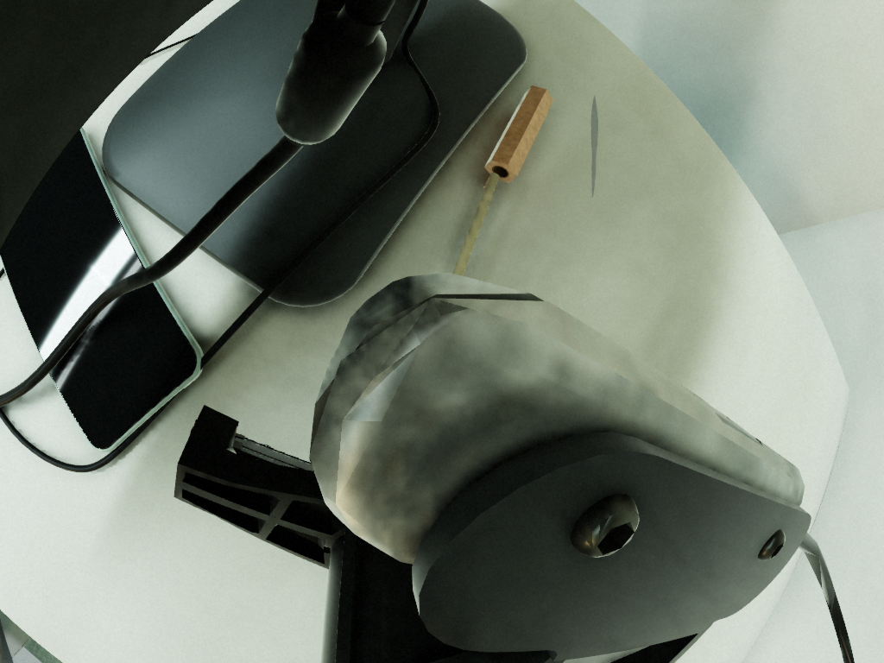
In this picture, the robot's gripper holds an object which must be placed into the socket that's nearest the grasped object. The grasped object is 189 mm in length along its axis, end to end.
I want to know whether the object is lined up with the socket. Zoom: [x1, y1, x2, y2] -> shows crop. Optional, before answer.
[440, 140, 540, 240]
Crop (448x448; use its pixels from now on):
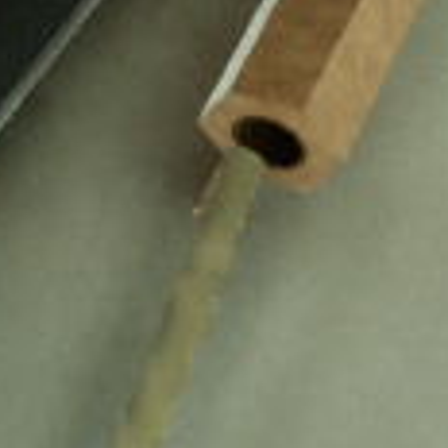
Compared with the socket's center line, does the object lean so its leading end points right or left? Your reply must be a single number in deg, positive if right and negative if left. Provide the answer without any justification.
-5
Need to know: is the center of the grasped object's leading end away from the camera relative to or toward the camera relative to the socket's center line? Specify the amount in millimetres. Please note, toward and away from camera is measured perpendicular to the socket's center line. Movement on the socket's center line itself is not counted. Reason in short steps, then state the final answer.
Leading end at [245, 158], socket at [269, 143]
Gap along the axis ≈ 2.7 mm
Pushed straight in, it lands at [254, 140]
Its miss has a component of 3.9 px away from the camera
Scale that way ≈ 5.14 px/mm
Offset = 3.9 / 5.14 = 0.8 mm
So: away, 0.8 mm
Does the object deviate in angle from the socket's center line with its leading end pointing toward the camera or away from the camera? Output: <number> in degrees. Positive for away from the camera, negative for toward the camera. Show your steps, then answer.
Leading end at [245, 158]
30 mm back along its center line: [156, 393]
If it were straight, that would be at [135, 373]
The difference has a component of 10.4 px away from the camera
At about 4.34 px/mm, that's 10.4 / 4.34 = 2.4 mm
Its tail end leans asin(2.4 / 30) = 5° that way, so its leading end points toward the camera
So: -5
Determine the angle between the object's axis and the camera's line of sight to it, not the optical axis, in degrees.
60°
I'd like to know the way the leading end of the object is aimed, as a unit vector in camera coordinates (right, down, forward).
[0.35, -0.93, 0.11]
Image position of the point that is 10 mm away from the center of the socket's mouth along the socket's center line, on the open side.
[234, 210]
